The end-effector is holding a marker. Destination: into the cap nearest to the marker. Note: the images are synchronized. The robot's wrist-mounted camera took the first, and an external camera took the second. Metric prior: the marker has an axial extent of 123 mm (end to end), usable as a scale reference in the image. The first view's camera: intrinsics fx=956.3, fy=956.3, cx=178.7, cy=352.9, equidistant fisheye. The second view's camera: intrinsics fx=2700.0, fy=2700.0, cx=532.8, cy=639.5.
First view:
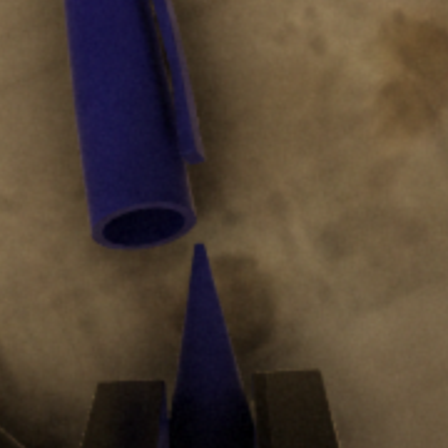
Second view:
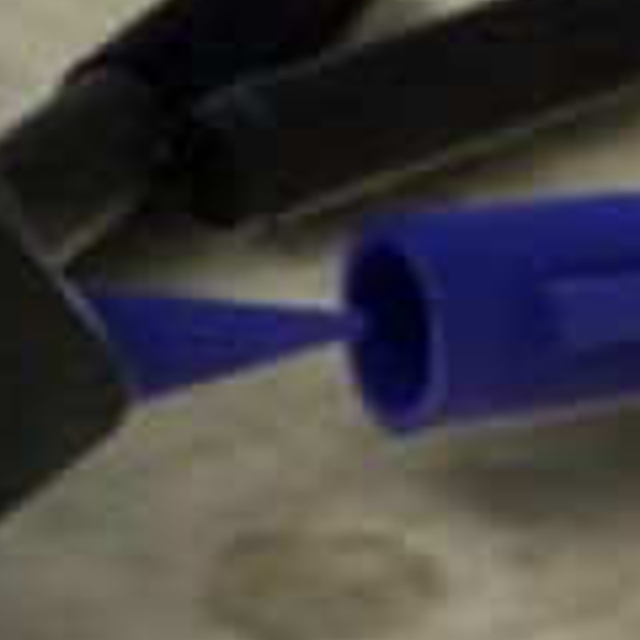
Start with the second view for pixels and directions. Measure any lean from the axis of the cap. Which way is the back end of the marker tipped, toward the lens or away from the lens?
Away from the lens
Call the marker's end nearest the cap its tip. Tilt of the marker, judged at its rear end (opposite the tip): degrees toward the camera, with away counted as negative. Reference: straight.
-7°
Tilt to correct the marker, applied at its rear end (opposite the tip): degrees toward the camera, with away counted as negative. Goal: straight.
7°
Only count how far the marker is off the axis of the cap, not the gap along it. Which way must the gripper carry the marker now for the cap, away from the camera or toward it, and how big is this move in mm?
Away from the camera, 6 mm.
